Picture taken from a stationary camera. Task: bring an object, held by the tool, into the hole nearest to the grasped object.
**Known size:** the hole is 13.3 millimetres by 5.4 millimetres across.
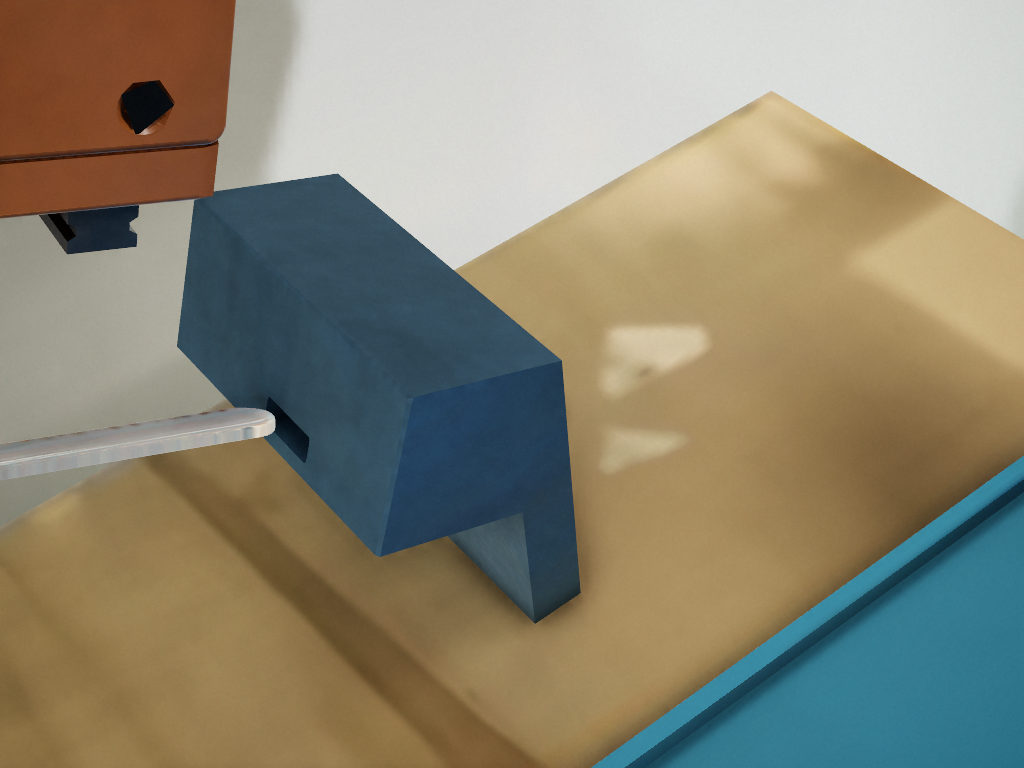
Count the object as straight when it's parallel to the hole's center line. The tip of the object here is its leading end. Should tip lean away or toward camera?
away
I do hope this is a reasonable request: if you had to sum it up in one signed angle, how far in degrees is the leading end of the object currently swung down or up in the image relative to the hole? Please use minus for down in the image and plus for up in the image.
-4°
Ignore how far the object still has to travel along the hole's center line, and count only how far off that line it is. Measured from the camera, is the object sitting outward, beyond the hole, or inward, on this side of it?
Outward
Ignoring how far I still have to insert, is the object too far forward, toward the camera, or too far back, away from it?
It's too far back.
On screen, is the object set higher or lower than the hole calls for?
higher
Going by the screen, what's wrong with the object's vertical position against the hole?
It's high
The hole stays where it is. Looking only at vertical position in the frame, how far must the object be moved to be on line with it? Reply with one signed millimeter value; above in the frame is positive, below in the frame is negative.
-2 mm
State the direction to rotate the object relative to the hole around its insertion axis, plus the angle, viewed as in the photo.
clockwise, 14°
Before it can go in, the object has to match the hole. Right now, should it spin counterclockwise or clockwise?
clockwise
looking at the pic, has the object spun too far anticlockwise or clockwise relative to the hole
anticlockwise
